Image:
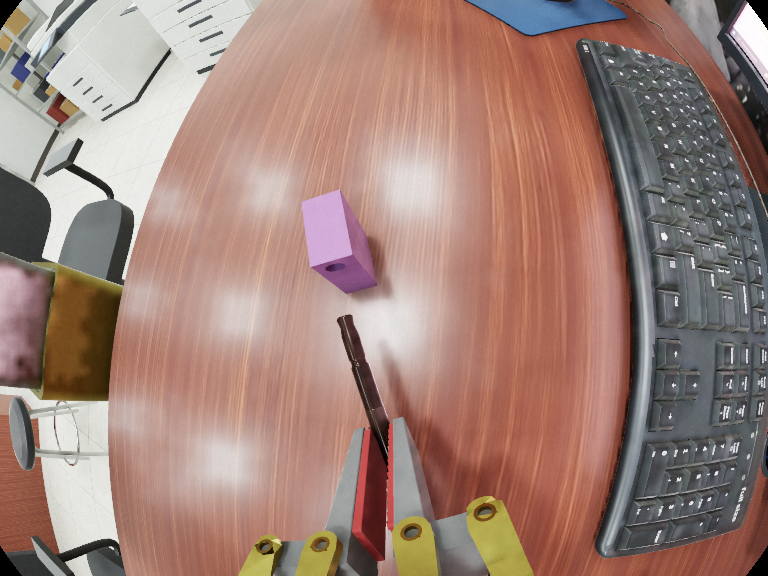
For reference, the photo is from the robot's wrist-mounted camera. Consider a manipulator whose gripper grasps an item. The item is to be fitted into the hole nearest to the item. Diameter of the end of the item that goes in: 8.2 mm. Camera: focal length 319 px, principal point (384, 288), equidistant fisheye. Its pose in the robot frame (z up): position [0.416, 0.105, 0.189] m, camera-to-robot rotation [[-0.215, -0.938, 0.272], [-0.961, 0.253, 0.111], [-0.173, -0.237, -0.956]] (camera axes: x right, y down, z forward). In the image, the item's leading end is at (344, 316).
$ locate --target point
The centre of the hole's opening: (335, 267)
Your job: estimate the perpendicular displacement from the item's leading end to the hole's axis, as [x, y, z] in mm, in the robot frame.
[0.0, -0.1, -0.2]
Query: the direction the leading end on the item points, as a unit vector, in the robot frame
[0.99, 0.09, 0.09]
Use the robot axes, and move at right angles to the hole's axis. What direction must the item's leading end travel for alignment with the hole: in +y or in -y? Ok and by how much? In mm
-y, 0.1 mm
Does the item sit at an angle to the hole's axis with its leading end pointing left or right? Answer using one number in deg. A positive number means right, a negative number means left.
-6
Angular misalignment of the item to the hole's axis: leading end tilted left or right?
Left
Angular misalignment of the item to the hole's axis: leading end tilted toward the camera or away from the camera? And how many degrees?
Toward, 4 deg
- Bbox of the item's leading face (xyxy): [335, 313, 352, 319]
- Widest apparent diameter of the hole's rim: 21 px
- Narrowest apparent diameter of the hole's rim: 7 px
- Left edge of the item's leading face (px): (335, 319)
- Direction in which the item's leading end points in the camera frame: [-0.31, -0.93, 0.19]
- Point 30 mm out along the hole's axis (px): (346, 327)
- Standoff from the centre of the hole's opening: 24.7 mm
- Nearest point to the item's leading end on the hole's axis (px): (344, 316)
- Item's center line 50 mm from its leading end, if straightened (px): (366, 423)
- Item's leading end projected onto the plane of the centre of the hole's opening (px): (335, 267)
